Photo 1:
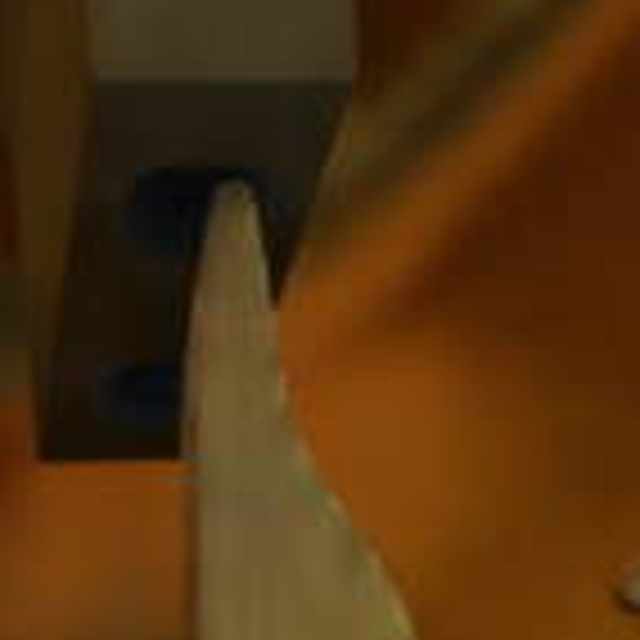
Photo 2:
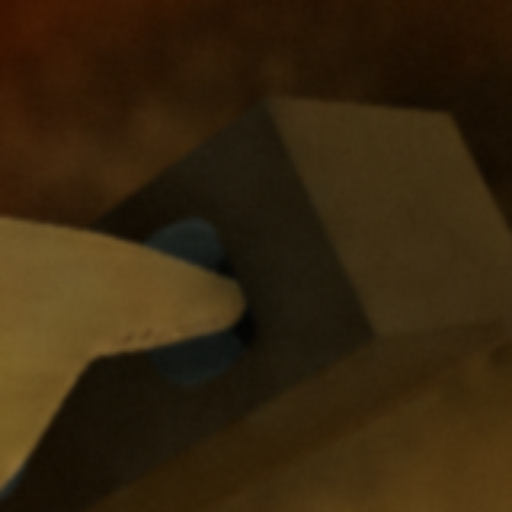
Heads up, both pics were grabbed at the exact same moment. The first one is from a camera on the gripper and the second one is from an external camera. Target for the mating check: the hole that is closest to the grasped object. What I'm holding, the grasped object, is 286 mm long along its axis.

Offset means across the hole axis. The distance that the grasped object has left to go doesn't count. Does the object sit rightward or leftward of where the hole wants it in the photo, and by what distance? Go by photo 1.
Rightward, 4 mm
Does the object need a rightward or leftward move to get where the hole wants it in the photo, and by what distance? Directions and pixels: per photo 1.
Leftward, 4 mm
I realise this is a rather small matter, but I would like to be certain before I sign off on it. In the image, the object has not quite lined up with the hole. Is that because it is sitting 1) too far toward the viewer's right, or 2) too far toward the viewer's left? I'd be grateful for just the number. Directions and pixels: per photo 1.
1
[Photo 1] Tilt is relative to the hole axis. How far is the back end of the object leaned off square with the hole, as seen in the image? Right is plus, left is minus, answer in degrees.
-3°
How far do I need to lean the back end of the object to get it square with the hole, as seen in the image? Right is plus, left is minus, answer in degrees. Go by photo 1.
3°
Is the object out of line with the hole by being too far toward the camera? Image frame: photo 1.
Yes
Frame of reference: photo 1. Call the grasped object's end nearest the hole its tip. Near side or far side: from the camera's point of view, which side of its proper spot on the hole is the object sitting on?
Near side
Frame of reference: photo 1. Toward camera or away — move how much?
4 mm away from the camera.
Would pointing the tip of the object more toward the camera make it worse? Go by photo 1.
No
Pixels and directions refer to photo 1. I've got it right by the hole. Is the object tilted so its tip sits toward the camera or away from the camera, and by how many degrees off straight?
Tip away from the camera, 5°
